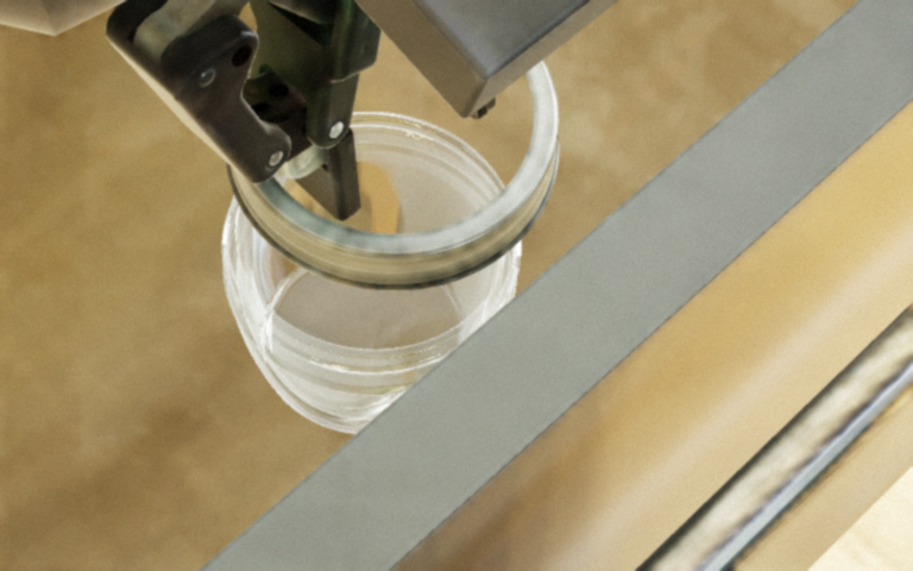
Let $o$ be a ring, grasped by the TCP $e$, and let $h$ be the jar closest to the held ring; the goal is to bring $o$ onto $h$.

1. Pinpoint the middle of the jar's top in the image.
(372, 230)
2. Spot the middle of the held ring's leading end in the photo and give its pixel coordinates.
(392, 144)
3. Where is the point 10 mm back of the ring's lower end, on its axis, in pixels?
(392, 124)
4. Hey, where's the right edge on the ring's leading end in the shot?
(559, 153)
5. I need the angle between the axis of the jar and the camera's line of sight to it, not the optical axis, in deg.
32.1°
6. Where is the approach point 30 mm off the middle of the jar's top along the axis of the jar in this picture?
(375, 172)
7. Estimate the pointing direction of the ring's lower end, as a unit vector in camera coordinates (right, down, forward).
[-0.04, 0.47, 0.88]
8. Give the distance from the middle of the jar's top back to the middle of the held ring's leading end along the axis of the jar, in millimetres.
56.9 mm
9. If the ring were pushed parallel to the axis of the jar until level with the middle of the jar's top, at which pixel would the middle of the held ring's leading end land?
(384, 256)
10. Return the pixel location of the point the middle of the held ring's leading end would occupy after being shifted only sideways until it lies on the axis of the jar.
(379, 116)
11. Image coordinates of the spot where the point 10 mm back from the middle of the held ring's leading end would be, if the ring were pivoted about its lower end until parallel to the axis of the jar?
(393, 122)
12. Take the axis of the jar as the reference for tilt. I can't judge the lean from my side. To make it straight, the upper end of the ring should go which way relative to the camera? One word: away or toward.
away
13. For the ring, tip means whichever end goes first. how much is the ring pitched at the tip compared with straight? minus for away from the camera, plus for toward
-3.0°
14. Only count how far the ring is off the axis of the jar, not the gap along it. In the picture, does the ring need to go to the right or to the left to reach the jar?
It needs to go to the left.
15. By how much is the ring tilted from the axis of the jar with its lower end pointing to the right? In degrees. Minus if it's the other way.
1.1
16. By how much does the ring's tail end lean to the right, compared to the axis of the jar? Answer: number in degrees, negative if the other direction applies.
-1.1
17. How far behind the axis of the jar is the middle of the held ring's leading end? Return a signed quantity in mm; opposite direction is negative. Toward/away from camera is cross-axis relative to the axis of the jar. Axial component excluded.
-8.5
